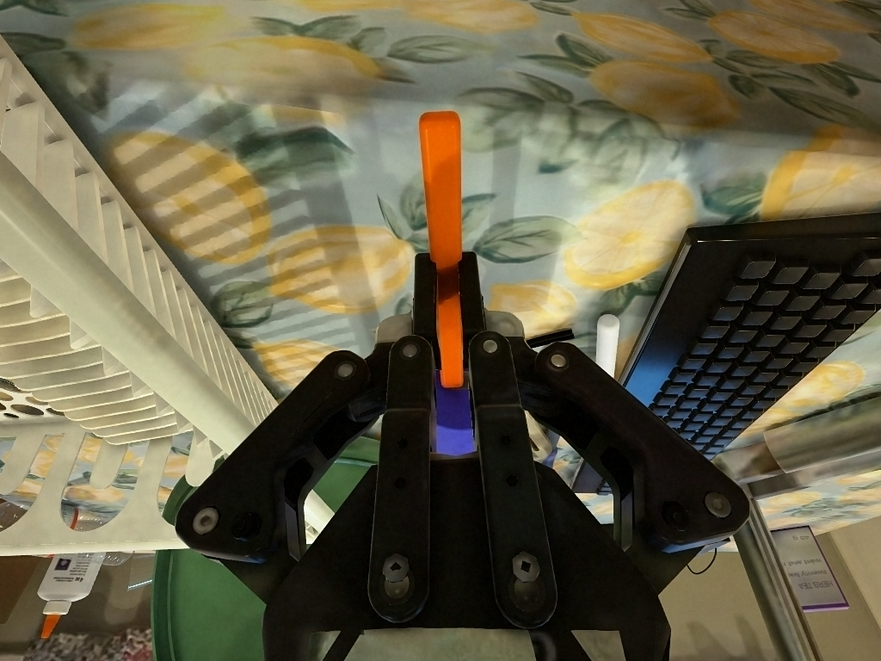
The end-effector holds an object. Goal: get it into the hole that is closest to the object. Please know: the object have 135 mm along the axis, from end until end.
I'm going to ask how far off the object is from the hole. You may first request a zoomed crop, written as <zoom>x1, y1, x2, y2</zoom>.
<zoom>390, 330, 490, 430</zoom>
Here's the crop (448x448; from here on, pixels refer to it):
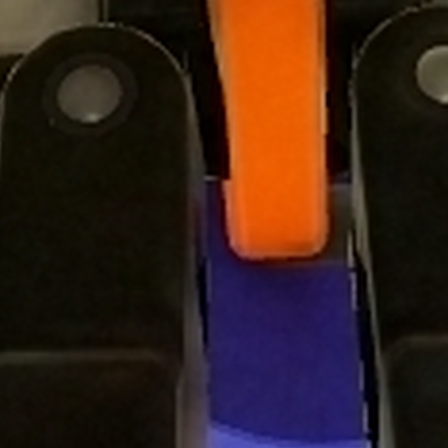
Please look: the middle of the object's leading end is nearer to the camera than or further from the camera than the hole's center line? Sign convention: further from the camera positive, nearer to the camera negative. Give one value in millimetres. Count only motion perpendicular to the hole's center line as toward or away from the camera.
-2.0
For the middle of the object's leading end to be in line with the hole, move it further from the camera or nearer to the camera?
further
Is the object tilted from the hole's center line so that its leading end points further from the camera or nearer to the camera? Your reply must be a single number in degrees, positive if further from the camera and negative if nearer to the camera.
0
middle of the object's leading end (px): (278, 238)
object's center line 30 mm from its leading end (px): (270, 85)
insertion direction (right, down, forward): [0.05, 0.61, 0.79]
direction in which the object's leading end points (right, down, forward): [0.05, 0.61, 0.79]
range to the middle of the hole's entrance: 22.2 cm
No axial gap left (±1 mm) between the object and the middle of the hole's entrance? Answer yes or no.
yes
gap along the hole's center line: 0.6 mm
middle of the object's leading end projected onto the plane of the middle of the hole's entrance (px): (278, 241)
